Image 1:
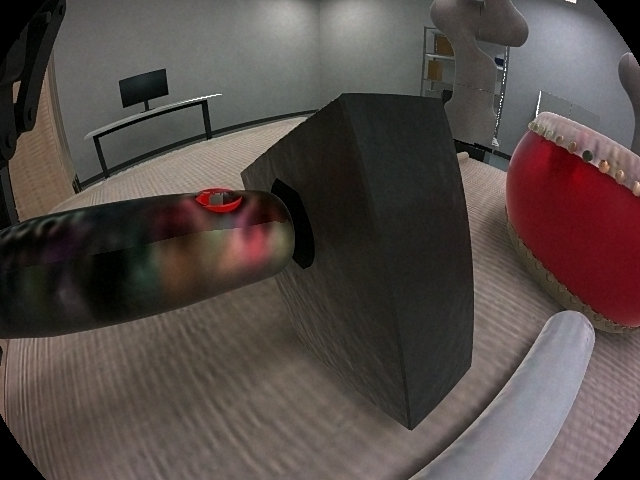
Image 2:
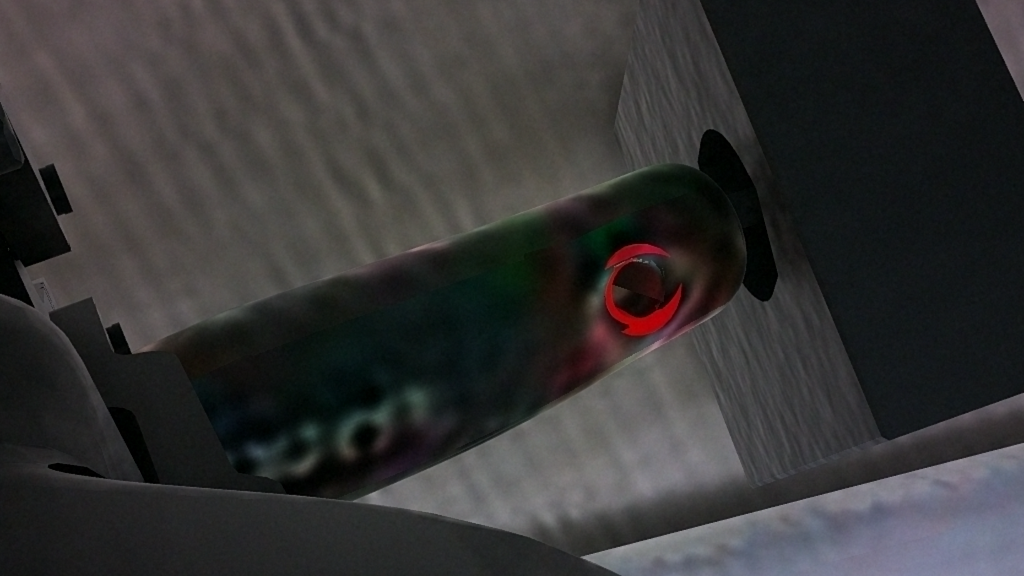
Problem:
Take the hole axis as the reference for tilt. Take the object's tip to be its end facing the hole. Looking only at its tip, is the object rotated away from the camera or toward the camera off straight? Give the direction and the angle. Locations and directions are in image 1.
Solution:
Away from the camera, 9°
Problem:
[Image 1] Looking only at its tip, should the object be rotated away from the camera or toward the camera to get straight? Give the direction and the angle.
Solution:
Toward the camera, 9°
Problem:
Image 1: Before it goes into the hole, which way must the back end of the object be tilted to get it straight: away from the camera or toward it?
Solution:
The back end must be tilted 9° away from the camera.
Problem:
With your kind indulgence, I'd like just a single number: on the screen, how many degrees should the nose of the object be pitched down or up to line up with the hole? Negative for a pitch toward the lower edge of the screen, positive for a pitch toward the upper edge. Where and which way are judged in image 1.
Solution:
+7°
